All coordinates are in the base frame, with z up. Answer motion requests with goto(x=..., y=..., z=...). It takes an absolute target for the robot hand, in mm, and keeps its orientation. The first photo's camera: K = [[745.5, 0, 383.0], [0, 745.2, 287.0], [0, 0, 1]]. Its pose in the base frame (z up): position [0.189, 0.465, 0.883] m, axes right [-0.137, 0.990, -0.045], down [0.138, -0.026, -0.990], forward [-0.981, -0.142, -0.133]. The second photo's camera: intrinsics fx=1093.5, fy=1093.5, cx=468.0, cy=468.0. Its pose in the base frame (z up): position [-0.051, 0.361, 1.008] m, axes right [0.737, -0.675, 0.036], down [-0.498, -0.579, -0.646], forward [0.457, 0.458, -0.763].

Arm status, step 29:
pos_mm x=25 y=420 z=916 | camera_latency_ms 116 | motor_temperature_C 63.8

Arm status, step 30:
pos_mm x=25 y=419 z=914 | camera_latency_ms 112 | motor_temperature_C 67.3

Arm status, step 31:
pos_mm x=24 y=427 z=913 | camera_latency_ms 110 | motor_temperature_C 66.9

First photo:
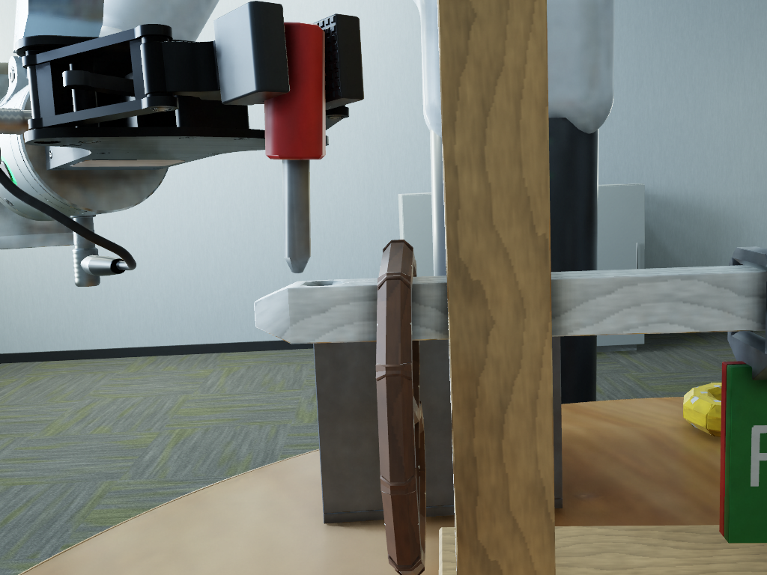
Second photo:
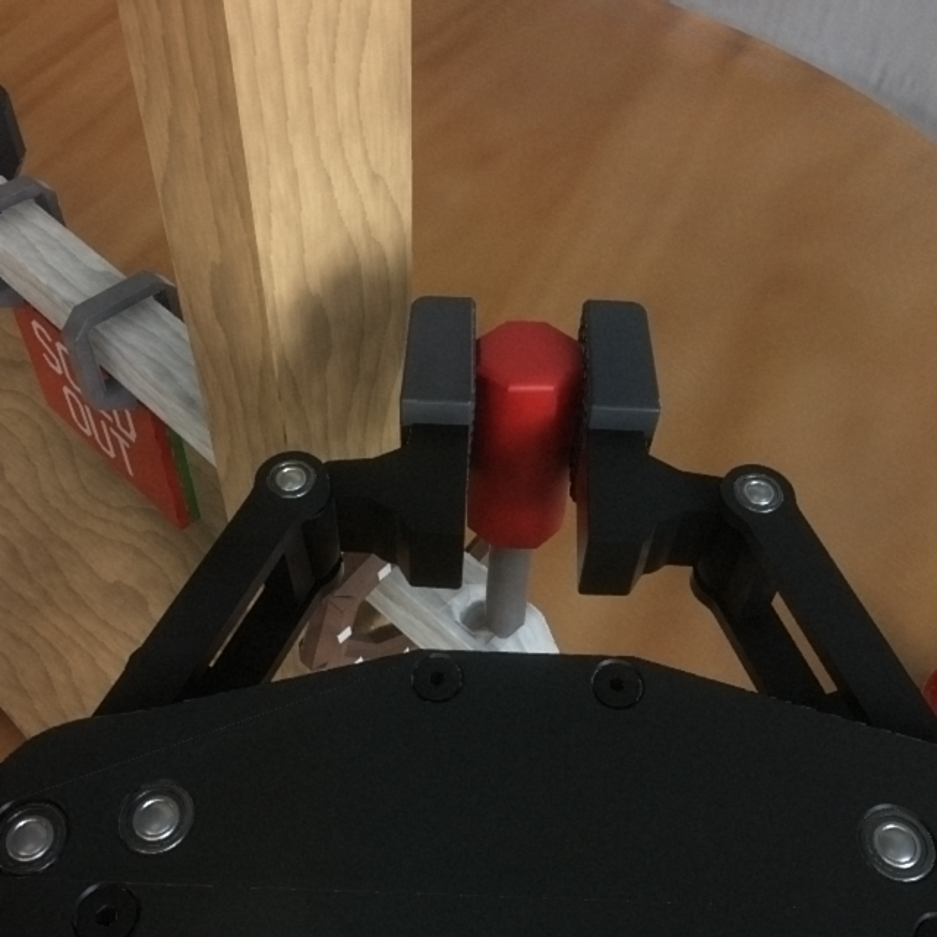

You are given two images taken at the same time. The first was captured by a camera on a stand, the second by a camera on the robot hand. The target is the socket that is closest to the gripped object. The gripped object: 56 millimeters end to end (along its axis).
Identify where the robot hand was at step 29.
x=25 y=420 z=916
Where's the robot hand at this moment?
x=24 y=427 z=913
